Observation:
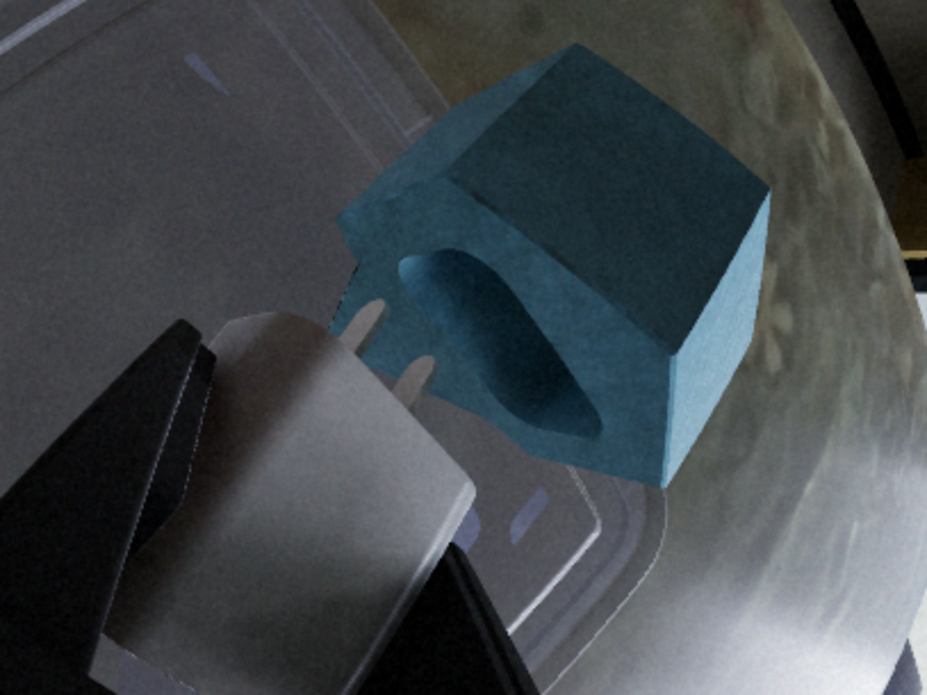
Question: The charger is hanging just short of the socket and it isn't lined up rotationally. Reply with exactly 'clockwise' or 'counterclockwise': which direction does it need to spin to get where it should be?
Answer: counterclockwise
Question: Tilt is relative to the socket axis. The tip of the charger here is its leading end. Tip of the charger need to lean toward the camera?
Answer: Yes
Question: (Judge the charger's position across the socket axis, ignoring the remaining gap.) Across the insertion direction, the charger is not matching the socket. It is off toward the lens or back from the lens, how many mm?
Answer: Toward the lens, 10.4 mm.
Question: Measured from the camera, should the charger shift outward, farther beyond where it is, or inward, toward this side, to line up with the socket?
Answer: Outward
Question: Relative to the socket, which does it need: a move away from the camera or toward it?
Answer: away
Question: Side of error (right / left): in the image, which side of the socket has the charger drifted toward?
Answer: Left
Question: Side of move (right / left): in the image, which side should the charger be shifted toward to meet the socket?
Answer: Right
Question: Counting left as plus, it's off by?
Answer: 13.6 mm
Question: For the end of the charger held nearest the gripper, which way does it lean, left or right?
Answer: right
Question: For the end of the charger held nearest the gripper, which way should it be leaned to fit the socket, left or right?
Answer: left
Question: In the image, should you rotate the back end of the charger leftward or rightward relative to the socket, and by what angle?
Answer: Leftward, 8°
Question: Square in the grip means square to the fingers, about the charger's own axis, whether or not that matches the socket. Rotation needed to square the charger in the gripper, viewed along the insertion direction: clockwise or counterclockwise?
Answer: Counterclockwise
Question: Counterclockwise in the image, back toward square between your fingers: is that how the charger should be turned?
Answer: Yes
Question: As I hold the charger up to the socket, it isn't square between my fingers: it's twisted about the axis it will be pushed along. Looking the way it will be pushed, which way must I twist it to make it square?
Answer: Counterclockwise
